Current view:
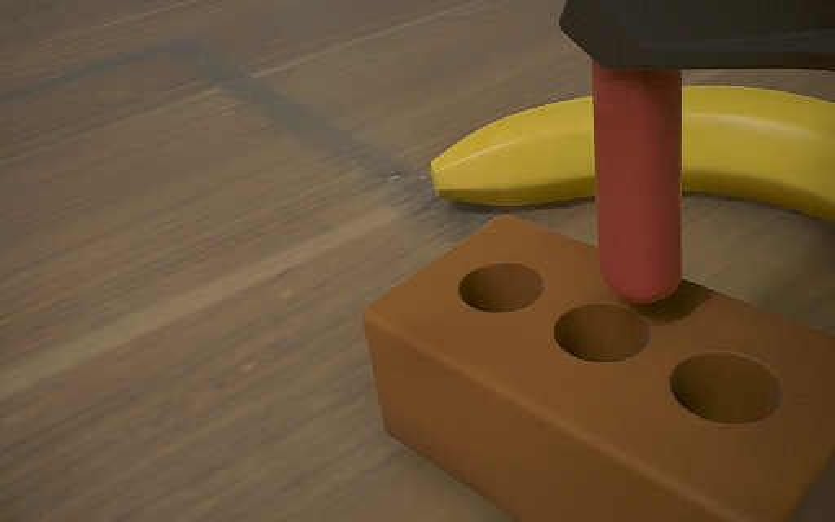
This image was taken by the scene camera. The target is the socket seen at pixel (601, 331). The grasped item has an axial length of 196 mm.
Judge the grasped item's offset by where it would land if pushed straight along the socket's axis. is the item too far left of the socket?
no

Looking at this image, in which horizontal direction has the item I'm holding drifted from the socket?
To the right.

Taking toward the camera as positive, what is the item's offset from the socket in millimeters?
-6.5 mm

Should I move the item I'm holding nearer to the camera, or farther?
I should move it nearer.

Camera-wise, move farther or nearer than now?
Nearer
